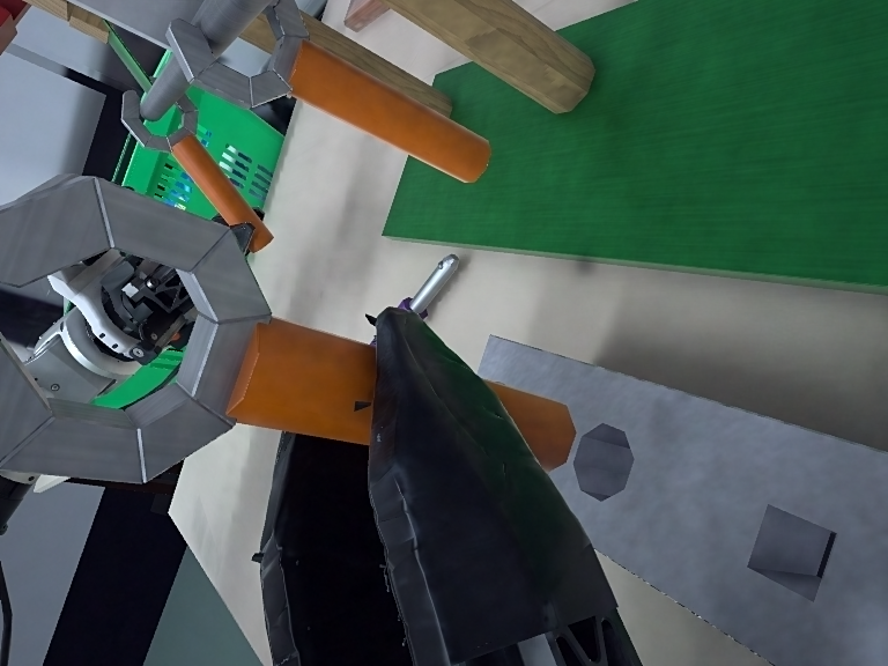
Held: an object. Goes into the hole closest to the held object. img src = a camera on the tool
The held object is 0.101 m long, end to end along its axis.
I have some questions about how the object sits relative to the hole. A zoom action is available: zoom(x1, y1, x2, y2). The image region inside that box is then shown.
zoom(420, 290, 780, 650)
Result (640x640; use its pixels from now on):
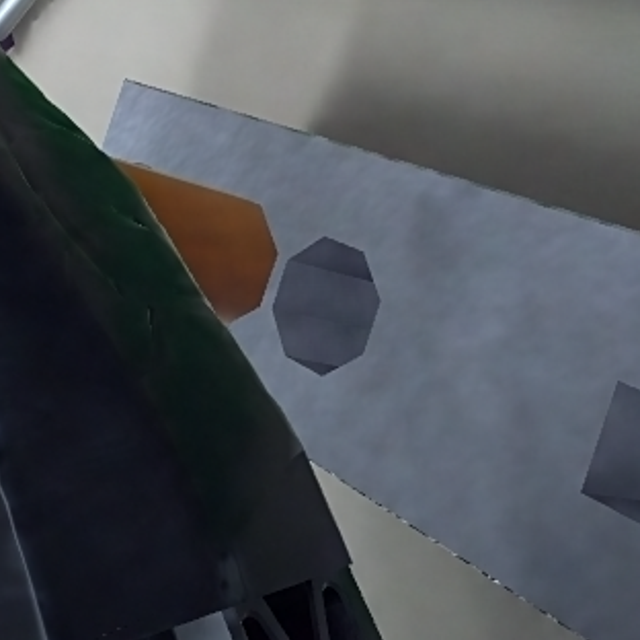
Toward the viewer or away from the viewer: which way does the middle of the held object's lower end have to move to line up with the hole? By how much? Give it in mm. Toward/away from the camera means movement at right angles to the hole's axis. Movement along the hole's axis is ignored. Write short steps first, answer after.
Leading end at [222, 258], hole at [323, 304]
Gap along the axis ≈ 29.6 mm
Pushed straight in, it lands at [384, 299]
Its miss has a component of 58.8 px toward the viewer
Scale that way ≈ 5.94 px/mm
Offset = 58.8 / 5.94 = 9.9 mm
Final answer: 9.9 mm away
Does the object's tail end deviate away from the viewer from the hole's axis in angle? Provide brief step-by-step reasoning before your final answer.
If it were straight, the object would be seen about 47° from end-on
It's seen about 39° from end-on
Its tail end leans 47 - 39 = 8° toward the viewer, so its leading end points away from the viewer
Final answer: No
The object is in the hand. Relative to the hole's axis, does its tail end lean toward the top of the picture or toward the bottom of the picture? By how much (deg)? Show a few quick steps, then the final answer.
Leading end at [222, 258]
10 mm back along its center line: [165, 245]
If it were straight, that would be at [157, 242]
The difference has a component of 1.0 px toward the bottom of the picture
At about 9.03 px/mm, that's 1.0 / 9.03 = 0.1 mm
Its tail end leans asin(0.1 / 10) = 1° that way, so its leading end points toward the top of the picture
Final answer: 1° down
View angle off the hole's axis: 41°
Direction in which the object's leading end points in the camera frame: [0.73, 0.25, 0.64]
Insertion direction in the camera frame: [0.81, 0.27, 0.53]
